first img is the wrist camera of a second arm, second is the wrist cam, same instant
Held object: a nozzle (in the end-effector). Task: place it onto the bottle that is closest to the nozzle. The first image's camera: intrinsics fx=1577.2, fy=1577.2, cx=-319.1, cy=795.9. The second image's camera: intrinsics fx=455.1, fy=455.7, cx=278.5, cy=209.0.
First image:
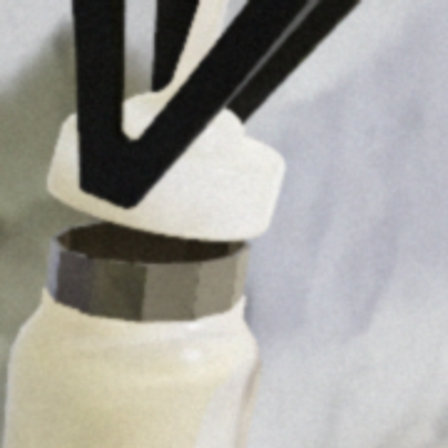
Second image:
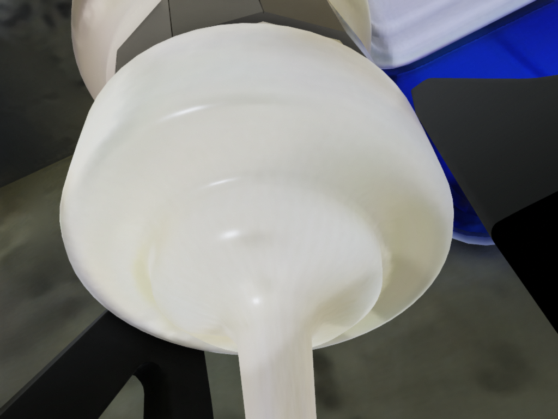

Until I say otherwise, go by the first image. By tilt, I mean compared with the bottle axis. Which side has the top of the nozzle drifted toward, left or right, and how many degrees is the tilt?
Right, 9°
